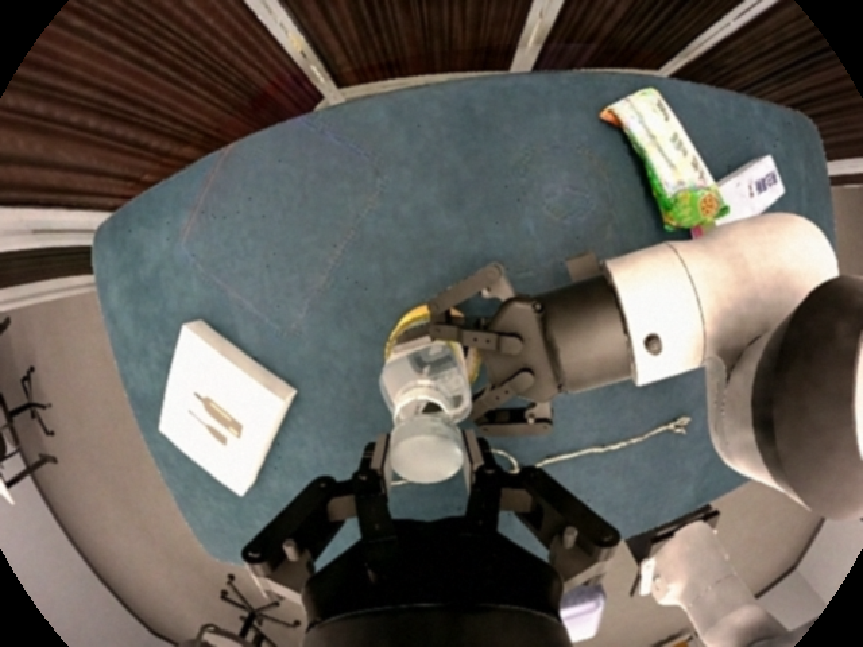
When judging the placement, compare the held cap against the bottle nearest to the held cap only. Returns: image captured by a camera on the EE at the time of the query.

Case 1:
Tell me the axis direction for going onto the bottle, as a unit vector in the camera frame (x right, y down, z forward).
[0.04, -0.20, 0.98]
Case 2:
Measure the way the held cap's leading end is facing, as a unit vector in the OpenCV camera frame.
[-0.05, -0.44, 0.90]
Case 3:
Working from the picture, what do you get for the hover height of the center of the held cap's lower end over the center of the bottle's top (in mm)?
9.6
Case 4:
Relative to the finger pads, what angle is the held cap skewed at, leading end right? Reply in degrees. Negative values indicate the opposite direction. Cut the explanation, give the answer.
0
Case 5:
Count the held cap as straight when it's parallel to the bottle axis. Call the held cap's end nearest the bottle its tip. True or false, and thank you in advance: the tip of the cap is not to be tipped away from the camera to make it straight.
False
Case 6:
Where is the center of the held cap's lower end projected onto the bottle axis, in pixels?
[421, 430]
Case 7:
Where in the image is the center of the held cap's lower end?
[426, 439]
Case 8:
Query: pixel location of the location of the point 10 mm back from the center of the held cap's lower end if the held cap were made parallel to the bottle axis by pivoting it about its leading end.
[425, 448]
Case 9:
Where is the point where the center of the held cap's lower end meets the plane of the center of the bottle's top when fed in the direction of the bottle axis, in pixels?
[427, 430]
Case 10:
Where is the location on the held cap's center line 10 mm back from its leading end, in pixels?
[426, 451]
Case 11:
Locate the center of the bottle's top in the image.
[422, 422]
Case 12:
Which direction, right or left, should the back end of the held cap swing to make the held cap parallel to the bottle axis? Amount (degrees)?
7° left
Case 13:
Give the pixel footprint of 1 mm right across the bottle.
1.7
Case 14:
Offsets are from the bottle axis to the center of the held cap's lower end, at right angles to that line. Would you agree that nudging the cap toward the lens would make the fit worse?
No
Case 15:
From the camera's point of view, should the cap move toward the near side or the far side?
Toward the near side.
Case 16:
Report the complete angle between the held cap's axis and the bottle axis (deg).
15
